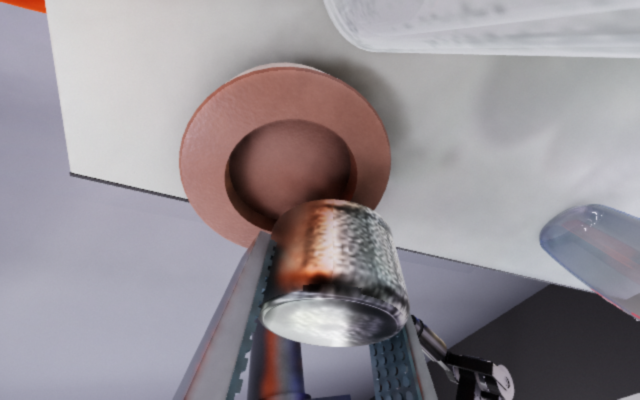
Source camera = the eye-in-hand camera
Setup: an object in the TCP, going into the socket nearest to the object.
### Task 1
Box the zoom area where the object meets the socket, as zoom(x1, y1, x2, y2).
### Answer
zoom(130, 20, 450, 340)
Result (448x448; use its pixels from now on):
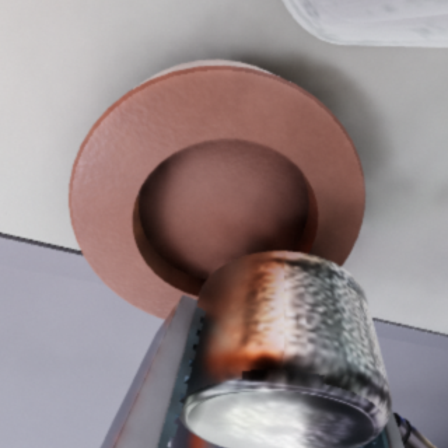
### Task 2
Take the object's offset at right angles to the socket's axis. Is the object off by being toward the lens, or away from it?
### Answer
Away from the lens, 32 mm.
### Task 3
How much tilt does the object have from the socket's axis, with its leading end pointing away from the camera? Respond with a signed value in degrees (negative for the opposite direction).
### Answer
-4
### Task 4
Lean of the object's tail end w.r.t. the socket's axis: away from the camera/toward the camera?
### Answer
Away
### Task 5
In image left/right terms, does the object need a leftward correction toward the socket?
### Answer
Yes
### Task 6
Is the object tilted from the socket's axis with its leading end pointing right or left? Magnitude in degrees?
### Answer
Right, 14 degrees
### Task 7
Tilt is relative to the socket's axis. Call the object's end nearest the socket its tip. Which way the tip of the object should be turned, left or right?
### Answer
It should be turned to the left.
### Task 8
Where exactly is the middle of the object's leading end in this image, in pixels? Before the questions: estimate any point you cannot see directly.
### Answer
(281, 312)
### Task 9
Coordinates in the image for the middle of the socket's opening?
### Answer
(230, 233)
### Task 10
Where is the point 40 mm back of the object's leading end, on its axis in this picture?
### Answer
(278, 426)
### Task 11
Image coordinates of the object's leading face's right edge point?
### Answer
(367, 308)
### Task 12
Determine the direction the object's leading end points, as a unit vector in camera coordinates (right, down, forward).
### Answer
[0.06, -0.66, 0.75]
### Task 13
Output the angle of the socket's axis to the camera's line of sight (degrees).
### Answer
32 degrees
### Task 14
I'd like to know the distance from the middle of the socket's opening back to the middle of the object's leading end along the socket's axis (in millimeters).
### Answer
13 mm
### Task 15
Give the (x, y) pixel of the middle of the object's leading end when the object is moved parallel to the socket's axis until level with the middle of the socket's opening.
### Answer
(274, 289)
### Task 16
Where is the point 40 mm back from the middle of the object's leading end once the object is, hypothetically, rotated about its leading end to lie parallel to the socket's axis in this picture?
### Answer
(312, 418)
